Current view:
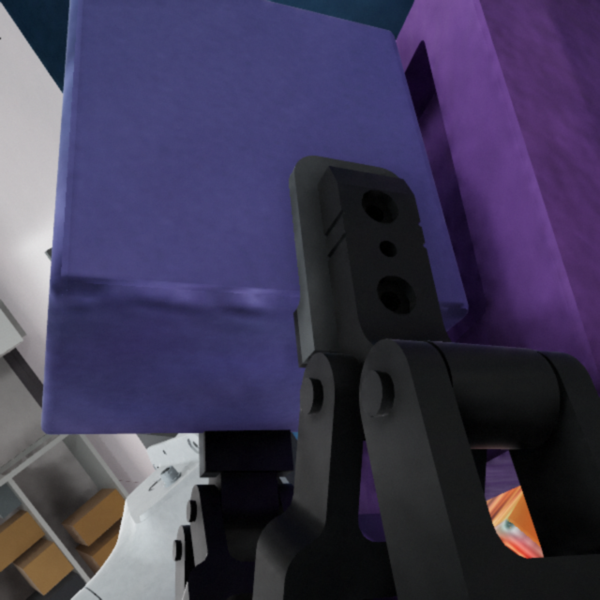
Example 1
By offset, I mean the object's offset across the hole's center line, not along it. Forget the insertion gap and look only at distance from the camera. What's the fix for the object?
Move it away from the camera.
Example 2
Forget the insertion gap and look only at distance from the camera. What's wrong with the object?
Too close to the camera.
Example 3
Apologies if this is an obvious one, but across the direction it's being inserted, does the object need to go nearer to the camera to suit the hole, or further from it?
further
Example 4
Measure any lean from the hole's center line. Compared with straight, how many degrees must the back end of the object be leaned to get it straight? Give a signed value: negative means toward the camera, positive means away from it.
+6°
